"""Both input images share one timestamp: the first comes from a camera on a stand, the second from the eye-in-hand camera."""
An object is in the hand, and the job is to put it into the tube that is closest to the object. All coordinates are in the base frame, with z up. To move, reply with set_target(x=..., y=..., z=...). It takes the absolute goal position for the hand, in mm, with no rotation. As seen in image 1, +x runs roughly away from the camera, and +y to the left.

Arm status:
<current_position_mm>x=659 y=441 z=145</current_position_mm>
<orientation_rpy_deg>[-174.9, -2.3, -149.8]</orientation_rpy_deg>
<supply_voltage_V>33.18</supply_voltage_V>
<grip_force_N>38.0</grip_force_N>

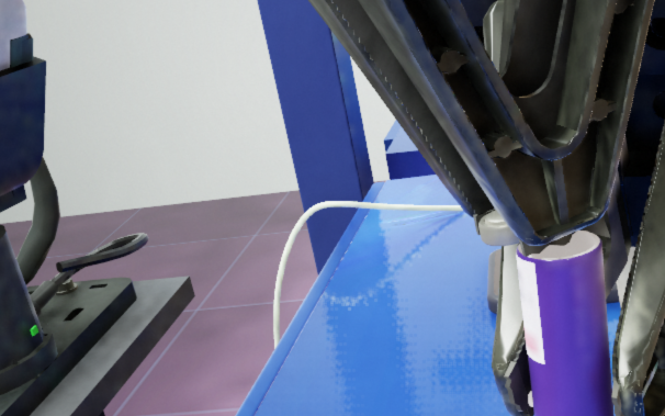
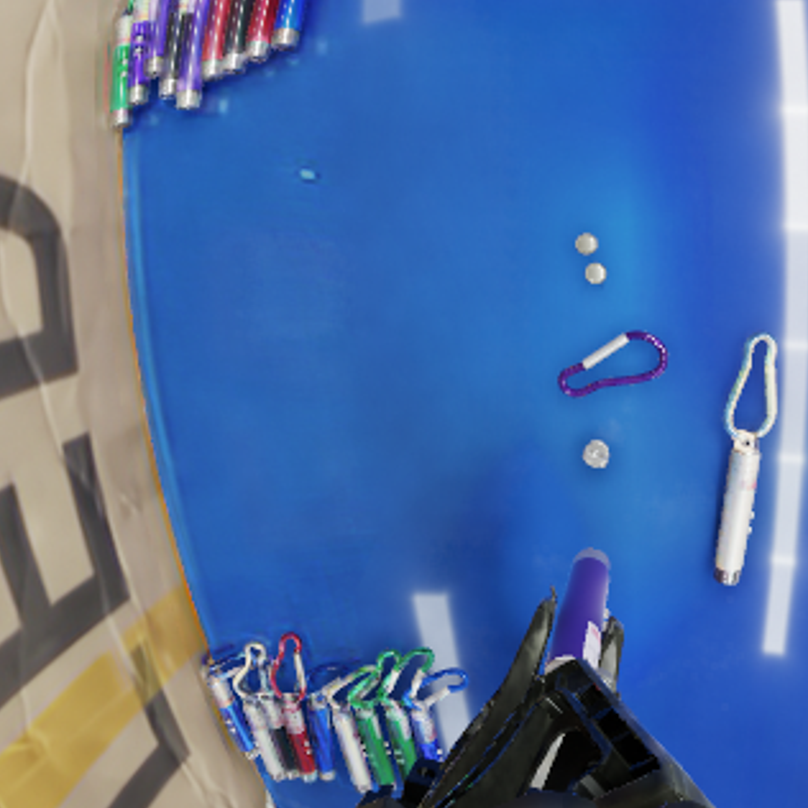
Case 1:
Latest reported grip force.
38.0 N
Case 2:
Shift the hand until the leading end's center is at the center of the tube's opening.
set_target(x=659, y=434, z=143)
